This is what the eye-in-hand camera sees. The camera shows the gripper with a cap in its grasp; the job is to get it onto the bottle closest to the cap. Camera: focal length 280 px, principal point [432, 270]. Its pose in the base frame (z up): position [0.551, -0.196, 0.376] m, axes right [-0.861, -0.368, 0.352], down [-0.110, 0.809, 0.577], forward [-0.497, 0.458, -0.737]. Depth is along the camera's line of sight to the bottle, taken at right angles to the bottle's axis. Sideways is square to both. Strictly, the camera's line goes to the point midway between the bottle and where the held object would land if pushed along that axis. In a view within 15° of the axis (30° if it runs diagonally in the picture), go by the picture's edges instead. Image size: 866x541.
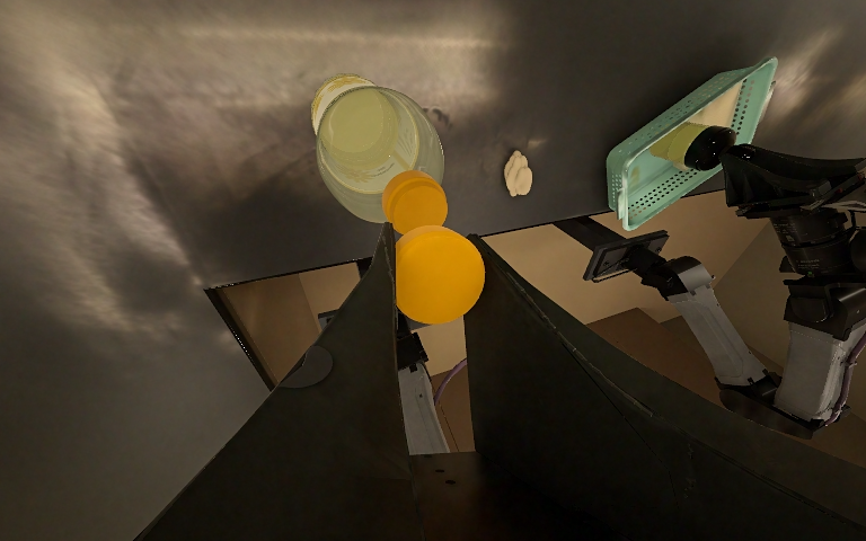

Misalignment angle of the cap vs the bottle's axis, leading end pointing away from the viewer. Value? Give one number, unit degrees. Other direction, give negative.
22.1
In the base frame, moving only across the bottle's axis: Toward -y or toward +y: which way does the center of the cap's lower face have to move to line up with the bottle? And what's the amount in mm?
-y, 7.1 mm
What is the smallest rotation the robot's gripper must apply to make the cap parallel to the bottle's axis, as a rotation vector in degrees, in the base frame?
[-16, -15, 0]
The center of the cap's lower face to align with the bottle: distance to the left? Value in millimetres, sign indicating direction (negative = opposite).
-9.7
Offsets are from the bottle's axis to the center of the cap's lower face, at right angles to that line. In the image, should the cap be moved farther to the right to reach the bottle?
Yes
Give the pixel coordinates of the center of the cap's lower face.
[430, 268]
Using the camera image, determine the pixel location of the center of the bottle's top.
[421, 214]
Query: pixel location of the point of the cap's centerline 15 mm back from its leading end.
[439, 280]
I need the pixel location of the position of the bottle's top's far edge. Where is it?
[434, 234]
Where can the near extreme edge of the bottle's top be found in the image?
[407, 191]
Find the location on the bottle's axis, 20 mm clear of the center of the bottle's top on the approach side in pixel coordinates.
[437, 234]
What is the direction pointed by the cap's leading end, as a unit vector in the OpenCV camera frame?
[-0.20, -0.28, 0.94]
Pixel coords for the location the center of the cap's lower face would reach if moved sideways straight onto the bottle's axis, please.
[452, 255]
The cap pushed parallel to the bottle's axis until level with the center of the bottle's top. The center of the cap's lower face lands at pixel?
[404, 224]
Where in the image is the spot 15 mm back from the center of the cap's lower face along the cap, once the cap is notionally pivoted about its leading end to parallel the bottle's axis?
[445, 293]
